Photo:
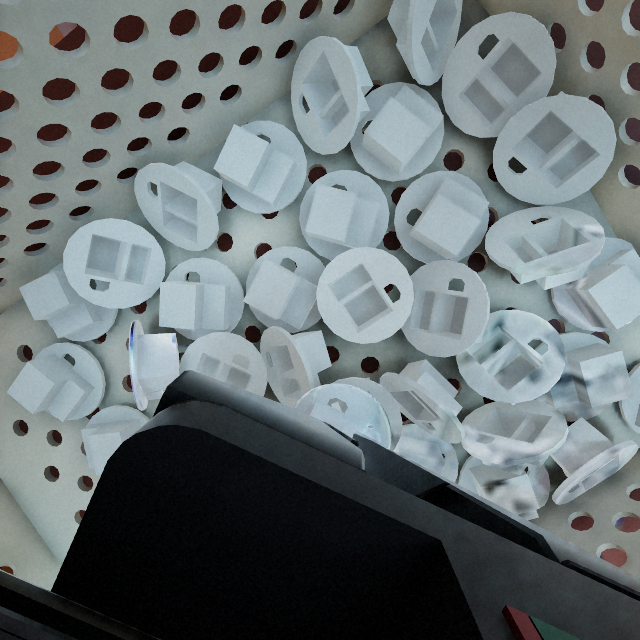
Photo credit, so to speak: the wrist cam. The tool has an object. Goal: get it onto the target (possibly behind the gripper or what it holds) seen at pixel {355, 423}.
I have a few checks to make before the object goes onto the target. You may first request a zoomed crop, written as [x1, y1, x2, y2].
[230, 320, 440, 530]
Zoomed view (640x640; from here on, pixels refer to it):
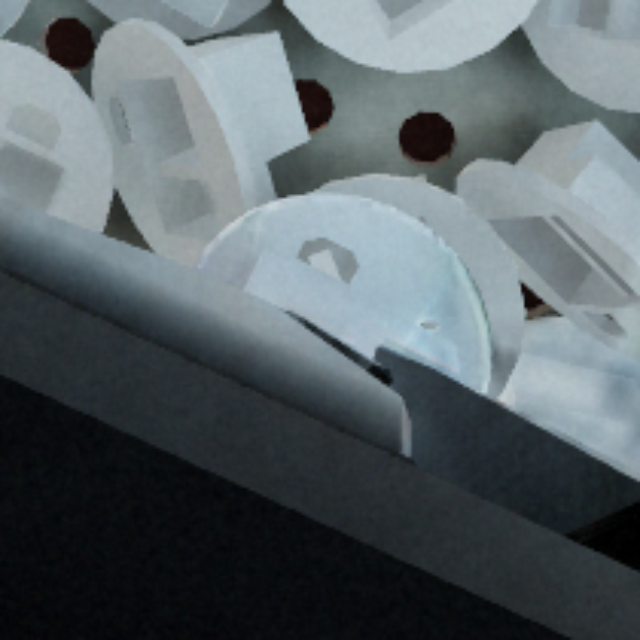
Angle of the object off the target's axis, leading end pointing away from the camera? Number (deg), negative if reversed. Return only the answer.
-4.0
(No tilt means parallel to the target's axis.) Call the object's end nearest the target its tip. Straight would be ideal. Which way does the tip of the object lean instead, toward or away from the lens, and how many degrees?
Toward the lens, 4.0°
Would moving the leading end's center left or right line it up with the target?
right
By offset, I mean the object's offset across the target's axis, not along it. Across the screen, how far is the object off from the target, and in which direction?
5 mm to the left
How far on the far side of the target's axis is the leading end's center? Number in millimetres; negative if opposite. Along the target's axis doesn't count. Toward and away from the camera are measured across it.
-2
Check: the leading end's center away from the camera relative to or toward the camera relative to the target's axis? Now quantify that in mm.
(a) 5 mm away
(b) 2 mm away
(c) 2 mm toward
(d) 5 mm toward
c
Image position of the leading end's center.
(332, 336)
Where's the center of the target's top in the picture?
(381, 316)
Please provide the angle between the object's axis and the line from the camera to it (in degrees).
27.2°
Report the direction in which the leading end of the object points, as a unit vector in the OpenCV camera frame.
[0.12, -0.18, 0.98]
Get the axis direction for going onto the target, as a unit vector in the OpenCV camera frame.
[0.10, -0.11, 0.99]
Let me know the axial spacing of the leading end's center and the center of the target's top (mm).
12 mm
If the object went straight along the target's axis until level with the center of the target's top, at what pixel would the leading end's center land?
(336, 295)
